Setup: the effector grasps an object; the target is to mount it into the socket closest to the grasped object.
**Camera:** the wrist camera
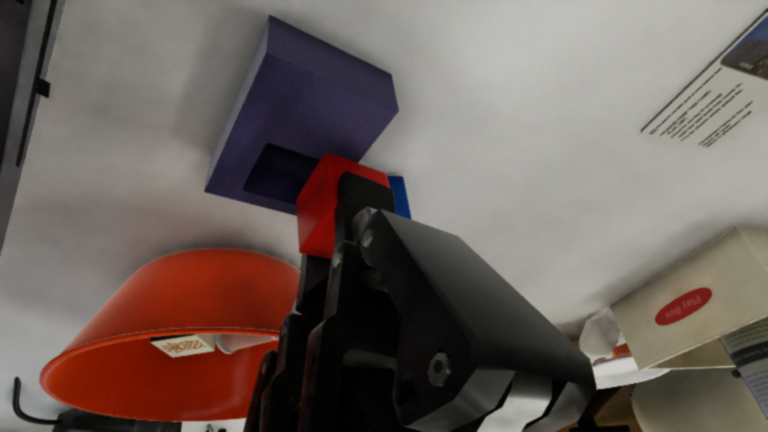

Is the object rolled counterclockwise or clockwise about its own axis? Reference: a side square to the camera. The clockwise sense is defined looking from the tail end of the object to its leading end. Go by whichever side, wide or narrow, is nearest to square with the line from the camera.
clockwise
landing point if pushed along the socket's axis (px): [340, 178]
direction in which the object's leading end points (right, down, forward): [-0.17, -0.74, 0.66]
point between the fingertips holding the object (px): [344, 211]
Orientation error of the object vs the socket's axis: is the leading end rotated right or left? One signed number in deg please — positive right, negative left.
-2.6
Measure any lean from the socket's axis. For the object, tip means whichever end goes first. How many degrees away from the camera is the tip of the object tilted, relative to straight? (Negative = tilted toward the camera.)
5.6°
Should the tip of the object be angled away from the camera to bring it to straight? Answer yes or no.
no
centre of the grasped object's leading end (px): [340, 186]
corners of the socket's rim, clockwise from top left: [266, 141], [338, 166], [307, 208], [240, 190]
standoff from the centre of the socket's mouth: 4 mm
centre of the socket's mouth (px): [289, 178]
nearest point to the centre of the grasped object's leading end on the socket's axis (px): [288, 185]
